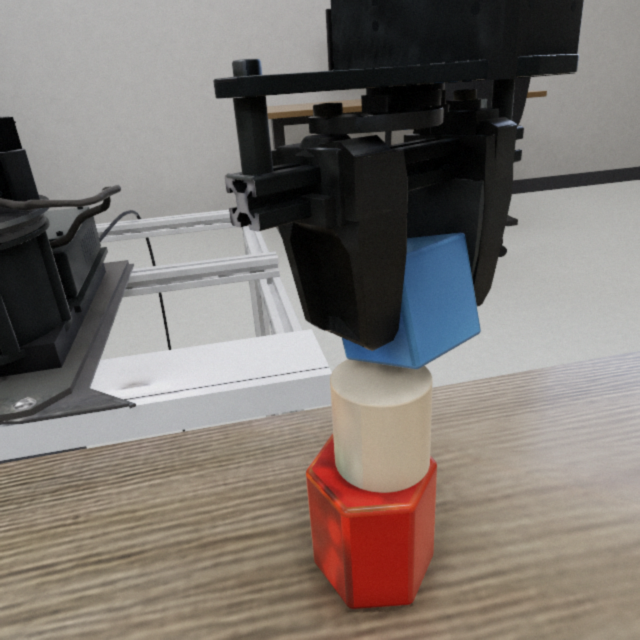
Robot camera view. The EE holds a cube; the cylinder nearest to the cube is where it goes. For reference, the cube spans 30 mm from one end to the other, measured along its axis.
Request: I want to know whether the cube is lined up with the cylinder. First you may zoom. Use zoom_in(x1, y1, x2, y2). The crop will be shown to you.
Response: zoom_in(270, 190, 580, 500)
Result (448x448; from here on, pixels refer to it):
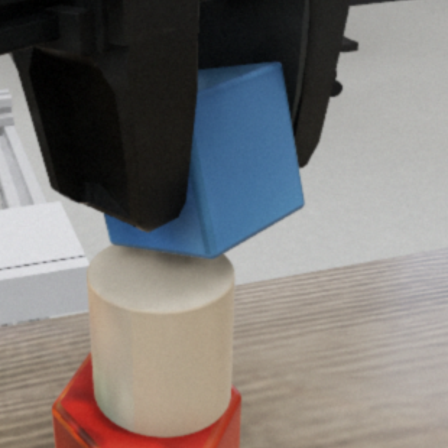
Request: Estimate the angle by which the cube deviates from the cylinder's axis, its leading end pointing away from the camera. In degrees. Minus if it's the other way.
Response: -10
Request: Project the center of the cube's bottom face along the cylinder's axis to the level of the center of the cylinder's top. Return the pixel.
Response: [206, 245]
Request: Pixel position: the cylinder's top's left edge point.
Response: [86, 267]
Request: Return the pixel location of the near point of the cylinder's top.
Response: [157, 311]
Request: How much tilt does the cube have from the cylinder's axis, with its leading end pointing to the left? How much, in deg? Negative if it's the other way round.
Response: -11
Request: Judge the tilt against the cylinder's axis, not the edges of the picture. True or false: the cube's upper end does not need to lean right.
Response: false
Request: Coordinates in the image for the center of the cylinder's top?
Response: [159, 268]
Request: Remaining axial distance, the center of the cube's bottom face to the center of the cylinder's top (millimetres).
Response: 4 mm
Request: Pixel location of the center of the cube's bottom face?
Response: [206, 226]
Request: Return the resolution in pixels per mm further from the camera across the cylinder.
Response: 2.7
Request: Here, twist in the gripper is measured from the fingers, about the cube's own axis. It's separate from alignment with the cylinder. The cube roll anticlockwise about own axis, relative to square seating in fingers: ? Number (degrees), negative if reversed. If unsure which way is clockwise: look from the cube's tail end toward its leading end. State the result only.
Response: -1
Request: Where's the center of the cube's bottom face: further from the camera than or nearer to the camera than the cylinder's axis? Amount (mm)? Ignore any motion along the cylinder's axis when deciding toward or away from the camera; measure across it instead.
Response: 10 mm further
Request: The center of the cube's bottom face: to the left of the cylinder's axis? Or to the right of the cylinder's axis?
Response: Right
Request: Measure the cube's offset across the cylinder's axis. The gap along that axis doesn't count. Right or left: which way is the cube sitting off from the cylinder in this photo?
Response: right
